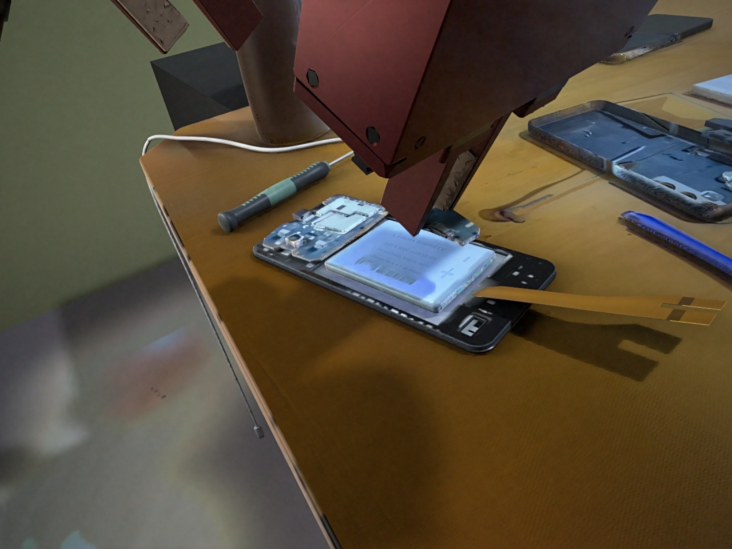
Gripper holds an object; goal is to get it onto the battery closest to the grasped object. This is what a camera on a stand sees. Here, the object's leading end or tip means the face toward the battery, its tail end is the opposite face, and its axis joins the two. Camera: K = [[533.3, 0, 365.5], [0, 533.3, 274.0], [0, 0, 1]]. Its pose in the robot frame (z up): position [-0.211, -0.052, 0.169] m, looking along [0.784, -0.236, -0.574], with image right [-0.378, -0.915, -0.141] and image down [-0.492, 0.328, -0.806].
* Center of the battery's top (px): (407, 256)
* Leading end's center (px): (435, 221)
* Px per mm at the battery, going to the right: 1.9
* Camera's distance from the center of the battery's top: 28.6 cm
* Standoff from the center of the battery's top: 29.4 mm
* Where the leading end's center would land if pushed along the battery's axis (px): (439, 271)

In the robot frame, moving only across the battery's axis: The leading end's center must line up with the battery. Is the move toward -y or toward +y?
+y

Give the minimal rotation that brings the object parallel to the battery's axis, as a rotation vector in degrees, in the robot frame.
[-1, 1, 0]

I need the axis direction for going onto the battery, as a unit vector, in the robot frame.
[0.00, 0.00, -1.00]

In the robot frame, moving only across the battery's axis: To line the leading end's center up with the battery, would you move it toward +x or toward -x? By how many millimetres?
21.5 mm +x

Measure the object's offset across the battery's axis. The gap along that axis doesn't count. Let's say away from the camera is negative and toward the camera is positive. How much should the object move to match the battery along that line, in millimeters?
-16.6 mm

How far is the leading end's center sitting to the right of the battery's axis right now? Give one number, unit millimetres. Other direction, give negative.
15.6

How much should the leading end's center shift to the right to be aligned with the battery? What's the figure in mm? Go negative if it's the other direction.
-15.6
